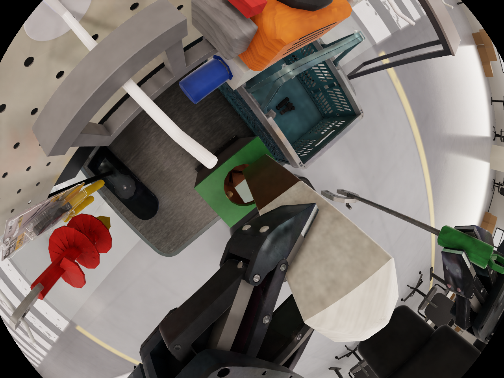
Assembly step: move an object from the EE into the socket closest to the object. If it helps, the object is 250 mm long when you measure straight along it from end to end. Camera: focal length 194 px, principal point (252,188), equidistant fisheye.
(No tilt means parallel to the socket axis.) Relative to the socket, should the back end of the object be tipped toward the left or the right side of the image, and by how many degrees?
Toward the right side, 5 degrees
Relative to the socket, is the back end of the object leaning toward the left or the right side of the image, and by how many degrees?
Toward the left side, 5 degrees
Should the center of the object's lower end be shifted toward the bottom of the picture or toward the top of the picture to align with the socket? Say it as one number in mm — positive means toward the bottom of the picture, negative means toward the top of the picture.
21.6
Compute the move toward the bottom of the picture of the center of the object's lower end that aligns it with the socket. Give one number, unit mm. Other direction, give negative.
21.6
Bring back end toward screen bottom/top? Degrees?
Toward screen top, 6°
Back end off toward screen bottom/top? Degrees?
Toward screen bottom, 6°
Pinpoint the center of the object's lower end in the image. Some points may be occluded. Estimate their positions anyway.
(261,172)
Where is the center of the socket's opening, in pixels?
(245,185)
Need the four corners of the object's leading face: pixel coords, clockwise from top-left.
(243,169), (263,154), (278,175), (259,189)
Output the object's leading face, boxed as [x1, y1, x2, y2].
[243, 154, 278, 189]
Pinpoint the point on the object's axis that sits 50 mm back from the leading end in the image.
(269,182)
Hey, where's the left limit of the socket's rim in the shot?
(223,186)
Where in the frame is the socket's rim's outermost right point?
(266,184)
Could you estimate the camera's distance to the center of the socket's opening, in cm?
29.9 cm
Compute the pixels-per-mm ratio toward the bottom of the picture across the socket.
0.6
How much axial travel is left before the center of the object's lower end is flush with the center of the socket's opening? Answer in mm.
Hard to tell at this size: roughly 0 to 28 mm. A closer look would settle it.
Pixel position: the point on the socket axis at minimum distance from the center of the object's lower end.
(246,187)
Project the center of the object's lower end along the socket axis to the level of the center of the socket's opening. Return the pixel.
(259,171)
